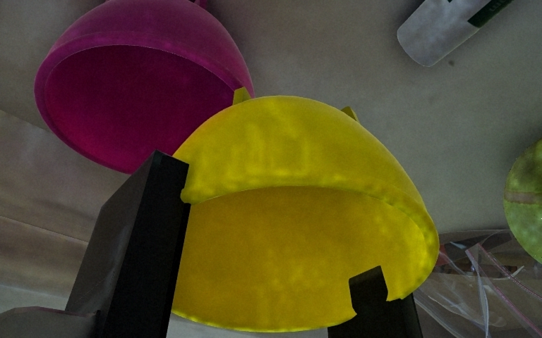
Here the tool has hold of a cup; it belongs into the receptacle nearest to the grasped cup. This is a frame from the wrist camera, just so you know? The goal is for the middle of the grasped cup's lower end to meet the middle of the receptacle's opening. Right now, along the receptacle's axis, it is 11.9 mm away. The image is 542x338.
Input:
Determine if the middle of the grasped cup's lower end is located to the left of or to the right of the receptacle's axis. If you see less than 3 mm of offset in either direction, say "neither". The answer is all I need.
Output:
Right
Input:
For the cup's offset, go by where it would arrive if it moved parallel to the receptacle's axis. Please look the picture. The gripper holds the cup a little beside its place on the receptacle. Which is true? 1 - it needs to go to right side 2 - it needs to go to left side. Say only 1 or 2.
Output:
2
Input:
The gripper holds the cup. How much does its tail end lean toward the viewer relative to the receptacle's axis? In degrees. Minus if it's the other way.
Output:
+9
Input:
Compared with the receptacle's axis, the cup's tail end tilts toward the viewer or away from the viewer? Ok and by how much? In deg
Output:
Toward, 9°
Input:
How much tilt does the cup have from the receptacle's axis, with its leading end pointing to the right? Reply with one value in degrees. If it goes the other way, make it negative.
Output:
0
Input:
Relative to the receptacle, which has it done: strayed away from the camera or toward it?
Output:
toward
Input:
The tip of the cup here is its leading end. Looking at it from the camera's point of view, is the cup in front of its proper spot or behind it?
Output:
front
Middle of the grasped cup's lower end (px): [276, 153]
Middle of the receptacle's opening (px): [151, 125]
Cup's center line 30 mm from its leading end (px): [282, 256]
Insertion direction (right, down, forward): [0.00, -0.83, 0.56]
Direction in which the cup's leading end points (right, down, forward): [-0.03, -0.73, 0.68]
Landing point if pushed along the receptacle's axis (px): [276, 118]
